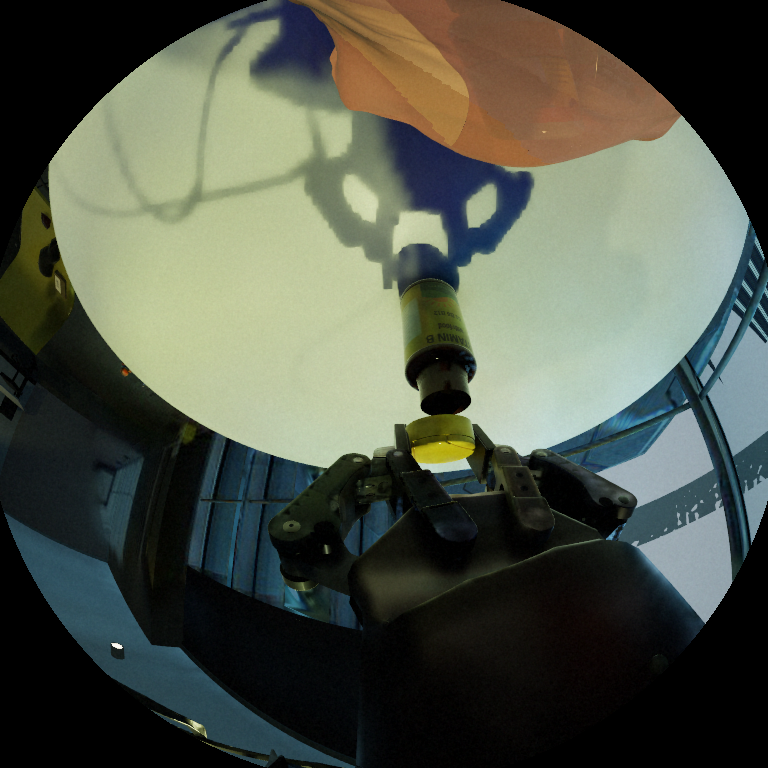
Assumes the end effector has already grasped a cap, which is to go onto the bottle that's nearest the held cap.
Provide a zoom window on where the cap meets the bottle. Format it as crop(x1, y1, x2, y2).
crop(360, 360, 500, 500)
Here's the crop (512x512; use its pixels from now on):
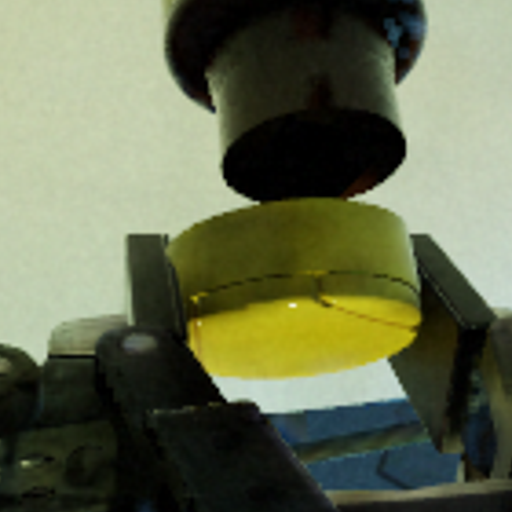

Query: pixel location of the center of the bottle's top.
(314, 161)

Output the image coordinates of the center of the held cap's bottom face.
(287, 249)

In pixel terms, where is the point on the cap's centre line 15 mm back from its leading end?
(295, 338)

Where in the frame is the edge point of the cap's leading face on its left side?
(166, 262)

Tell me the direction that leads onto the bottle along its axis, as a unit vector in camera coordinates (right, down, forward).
[0.00, -0.81, 0.59]

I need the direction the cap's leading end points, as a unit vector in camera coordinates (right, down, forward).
[-0.01, -0.86, 0.51]

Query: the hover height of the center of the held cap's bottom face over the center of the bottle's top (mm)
16.7 mm

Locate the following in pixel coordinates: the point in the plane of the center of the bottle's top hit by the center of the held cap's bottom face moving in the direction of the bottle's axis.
(277, 160)

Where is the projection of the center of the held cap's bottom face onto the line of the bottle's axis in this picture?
(326, 249)

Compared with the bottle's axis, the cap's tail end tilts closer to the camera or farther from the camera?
farther

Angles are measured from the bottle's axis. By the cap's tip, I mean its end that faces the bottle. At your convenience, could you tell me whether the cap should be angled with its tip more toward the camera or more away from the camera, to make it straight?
Away
